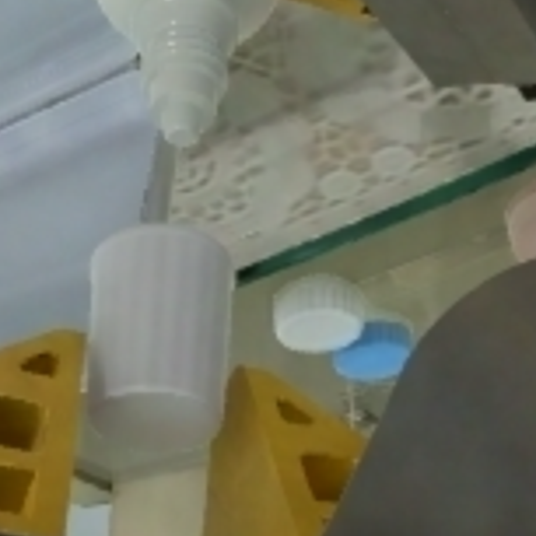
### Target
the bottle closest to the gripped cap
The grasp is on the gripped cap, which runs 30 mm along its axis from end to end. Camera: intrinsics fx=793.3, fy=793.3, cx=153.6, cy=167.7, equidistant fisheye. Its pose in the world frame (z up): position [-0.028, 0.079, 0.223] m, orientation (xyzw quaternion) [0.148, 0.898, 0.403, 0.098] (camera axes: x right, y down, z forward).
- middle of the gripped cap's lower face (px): [163, 270]
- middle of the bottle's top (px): [182, 138]
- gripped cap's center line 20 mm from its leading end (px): [157, 369]
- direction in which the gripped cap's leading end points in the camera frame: [0.05, -0.68, 0.73]
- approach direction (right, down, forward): [0.06, -0.75, 0.66]
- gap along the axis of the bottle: 28 mm
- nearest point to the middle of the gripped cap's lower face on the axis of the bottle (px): [176, 259]
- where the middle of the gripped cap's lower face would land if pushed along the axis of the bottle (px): [170, 150]

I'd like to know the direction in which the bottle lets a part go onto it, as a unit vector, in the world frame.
[0.00, 0.00, -1.00]

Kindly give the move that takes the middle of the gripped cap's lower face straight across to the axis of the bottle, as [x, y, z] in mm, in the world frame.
[-3.3, -2.7, 0.0]

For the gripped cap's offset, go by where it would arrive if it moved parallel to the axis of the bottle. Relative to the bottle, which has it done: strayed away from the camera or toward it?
away

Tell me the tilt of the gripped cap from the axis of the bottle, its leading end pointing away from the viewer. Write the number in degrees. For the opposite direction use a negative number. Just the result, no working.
+6

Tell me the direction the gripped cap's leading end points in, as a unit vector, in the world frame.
[0.04, 0.10, -0.99]

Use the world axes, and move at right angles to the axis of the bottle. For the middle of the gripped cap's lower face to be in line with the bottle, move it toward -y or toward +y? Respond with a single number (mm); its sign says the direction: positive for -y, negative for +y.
+3
